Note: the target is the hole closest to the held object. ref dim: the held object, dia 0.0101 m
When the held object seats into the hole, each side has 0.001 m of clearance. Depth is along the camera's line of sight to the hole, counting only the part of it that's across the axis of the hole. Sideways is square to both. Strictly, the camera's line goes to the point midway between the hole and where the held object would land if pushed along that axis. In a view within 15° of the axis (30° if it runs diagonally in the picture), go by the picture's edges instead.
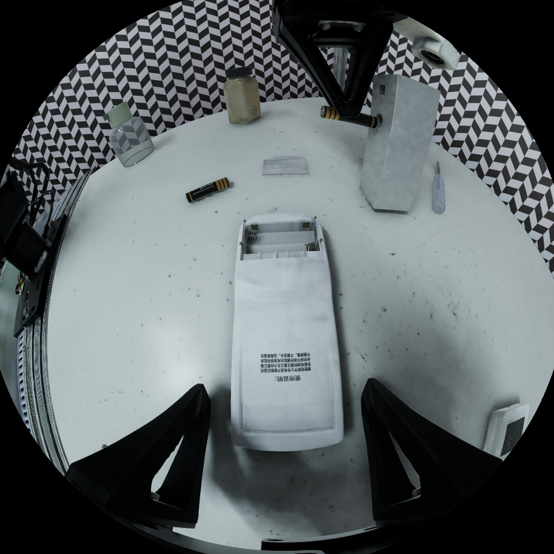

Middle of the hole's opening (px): [378, 120]
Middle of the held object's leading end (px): [375, 123]
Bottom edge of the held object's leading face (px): [374, 128]
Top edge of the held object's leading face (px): [376, 117]
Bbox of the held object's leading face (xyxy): [372, 117, 378, 128]
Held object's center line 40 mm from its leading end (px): [325, 112]
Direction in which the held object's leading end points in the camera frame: [1.00, 0.02, 0.03]
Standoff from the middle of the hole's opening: 2 mm
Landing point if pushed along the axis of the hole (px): [377, 123]
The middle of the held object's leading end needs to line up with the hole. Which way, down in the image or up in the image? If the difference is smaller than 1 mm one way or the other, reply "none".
Up
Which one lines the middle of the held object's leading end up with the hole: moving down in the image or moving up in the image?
Up
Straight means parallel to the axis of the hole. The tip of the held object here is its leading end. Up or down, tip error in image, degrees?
Down 5°
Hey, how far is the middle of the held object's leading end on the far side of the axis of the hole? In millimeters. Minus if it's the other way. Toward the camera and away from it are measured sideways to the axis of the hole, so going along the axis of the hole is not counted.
1
